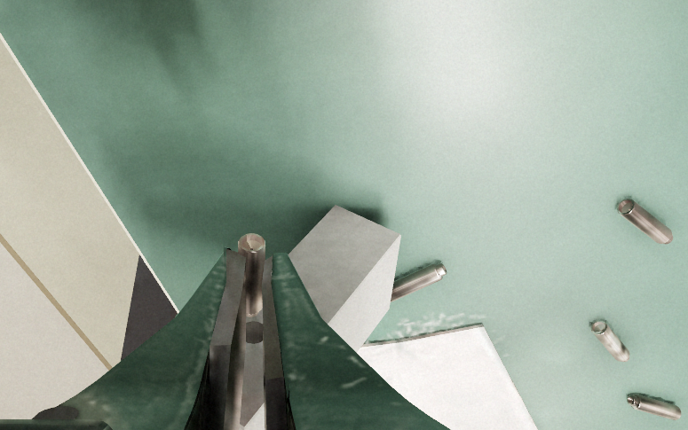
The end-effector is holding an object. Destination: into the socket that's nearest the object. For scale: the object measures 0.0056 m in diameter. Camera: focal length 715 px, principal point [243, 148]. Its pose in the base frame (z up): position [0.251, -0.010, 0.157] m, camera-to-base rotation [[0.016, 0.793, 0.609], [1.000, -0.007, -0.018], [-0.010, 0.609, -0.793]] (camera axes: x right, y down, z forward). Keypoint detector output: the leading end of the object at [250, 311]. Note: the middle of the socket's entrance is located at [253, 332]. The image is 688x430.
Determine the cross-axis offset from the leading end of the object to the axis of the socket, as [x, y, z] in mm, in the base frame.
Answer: [0.0, 0.5, -9.0]
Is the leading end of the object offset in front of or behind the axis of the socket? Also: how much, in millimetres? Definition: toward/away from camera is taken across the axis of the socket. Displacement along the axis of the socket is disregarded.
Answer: 9.0 mm in front
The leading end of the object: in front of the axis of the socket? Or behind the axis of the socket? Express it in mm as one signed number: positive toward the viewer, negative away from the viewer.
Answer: 9.0
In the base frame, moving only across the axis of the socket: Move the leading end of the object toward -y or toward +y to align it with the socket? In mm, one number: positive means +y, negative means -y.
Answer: 0.5
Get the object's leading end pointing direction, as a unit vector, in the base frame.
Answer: [1.00, -0.02, 0.00]
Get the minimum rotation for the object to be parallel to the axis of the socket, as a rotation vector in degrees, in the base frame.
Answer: [0, 0, 1]
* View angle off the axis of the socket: 38.1°
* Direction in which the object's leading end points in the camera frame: [-0.01, 0.79, 0.61]
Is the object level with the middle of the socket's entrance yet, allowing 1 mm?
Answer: No
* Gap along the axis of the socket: 18.7 mm
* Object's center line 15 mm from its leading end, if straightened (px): [249, 263]
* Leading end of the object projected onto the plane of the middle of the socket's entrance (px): [251, 363]
